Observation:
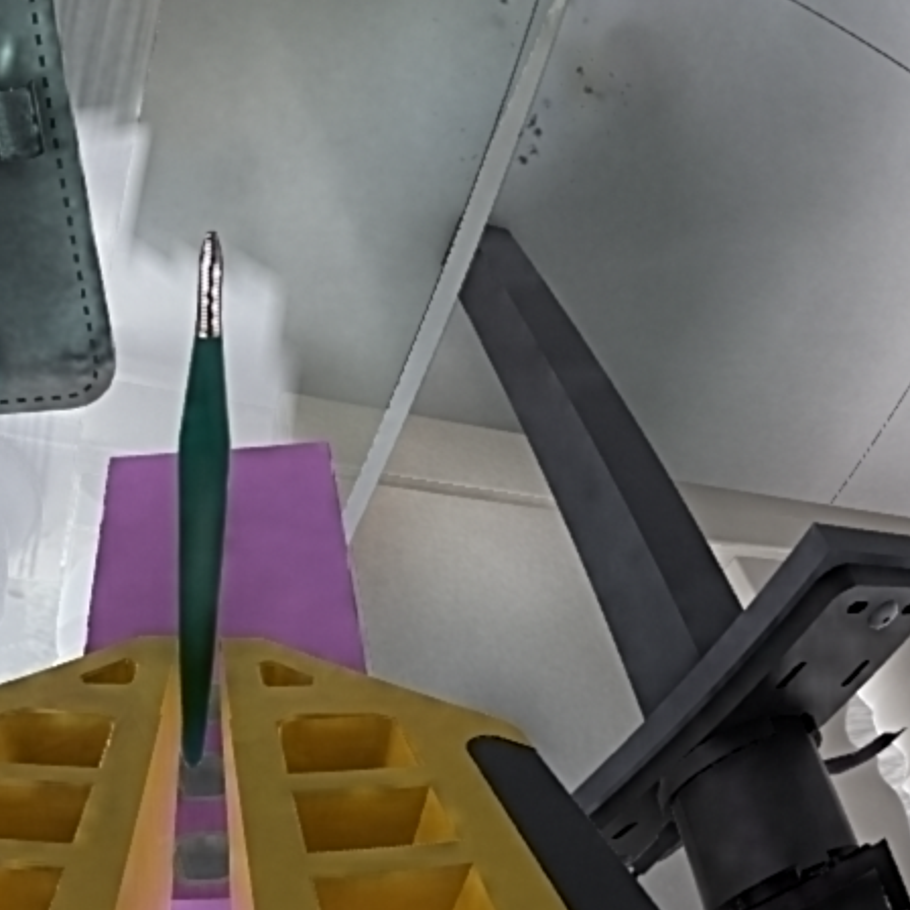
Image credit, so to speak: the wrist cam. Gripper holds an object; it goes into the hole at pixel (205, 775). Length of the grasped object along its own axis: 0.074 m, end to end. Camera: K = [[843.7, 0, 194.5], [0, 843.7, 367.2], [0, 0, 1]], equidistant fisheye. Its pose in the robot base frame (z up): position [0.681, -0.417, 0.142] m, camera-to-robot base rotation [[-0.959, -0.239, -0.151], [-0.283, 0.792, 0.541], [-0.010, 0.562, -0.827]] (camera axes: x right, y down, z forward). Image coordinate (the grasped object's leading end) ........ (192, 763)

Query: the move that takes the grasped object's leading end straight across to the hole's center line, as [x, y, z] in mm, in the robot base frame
[-0.3, -0.1, -6.6]

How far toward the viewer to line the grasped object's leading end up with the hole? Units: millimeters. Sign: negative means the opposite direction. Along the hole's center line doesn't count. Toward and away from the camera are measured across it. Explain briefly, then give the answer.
Leading end at (192, 763), hole at (205, 775)
Gap along the axis ≈ 16.0 mm
Pushed straight in, it lands at (203, 813)
Its miss has a component of 36.4 px toward the viewer
Scale that way ≈ 5.66 px/mm
Offset = 36.4 / 5.66 = 6.4 mm
Answer: -6.4

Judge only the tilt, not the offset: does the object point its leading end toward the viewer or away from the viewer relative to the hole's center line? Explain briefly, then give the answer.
If it were straight, the object would be seen about 30° from end-on
It's seen about 33° from end-on
Its tail end leans 33 - 30 = 3° away from the viewer, so its leading end points toward the viewer
Answer: toward

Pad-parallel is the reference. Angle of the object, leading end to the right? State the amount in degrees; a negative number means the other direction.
-3

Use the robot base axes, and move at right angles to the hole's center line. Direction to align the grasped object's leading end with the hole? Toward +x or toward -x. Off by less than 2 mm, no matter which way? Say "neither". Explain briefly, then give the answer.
Move to the right ≈ 1.5 mm, along [-0.91, -0.37, -0.18]
Move away from the viewer ≈ 6.4 mm, along [0.17, 0.07, -0.98]
x: 1.5 × -0.91 + 6.4 × 0.17 = -0.3 mm
Answer: neither

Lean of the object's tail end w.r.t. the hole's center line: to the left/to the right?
right

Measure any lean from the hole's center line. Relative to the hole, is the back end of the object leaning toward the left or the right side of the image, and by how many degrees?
Toward the right side, 8 degrees

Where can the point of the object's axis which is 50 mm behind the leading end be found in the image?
(204, 471)

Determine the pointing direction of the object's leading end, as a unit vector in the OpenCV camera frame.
[-0.03, 0.86, 0.50]

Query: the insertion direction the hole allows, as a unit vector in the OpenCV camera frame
[0.10, 0.82, 0.56]
